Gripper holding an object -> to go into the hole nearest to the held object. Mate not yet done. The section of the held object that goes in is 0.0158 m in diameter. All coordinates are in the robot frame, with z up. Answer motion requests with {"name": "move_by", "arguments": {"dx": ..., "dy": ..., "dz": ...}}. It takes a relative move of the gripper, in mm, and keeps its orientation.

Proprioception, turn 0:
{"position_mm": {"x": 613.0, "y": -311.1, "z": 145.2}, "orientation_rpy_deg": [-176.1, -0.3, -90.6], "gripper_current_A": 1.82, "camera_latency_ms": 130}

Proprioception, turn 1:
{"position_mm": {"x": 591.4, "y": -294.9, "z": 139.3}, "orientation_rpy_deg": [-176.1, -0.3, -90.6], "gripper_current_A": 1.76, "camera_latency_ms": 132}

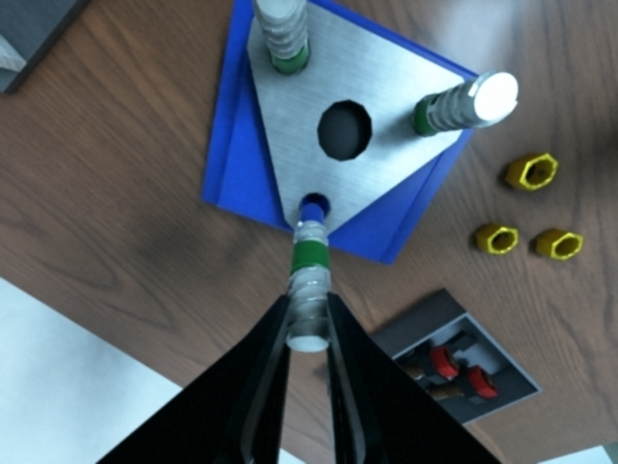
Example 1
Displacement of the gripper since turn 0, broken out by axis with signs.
{"x": -21.6, "y": 16.2, "z": -5.9}
